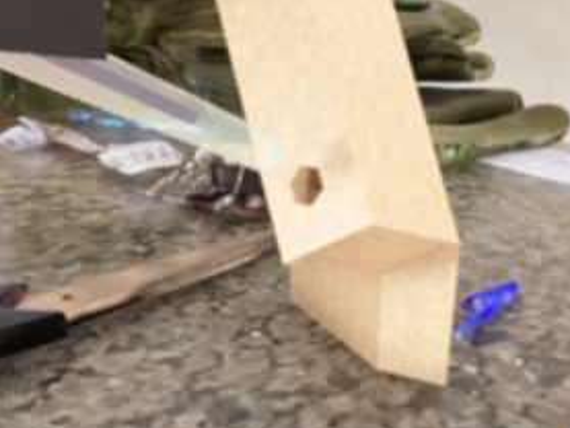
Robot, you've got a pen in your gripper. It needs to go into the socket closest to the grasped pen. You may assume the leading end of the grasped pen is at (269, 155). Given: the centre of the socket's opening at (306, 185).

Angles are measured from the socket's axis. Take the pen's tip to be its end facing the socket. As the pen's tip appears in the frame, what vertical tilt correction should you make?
Tip tilted up
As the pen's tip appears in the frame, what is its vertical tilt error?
Tip tilted down
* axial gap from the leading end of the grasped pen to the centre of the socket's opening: 12.4 mm
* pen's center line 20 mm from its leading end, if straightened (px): (191, 130)
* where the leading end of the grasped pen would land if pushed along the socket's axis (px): (308, 167)
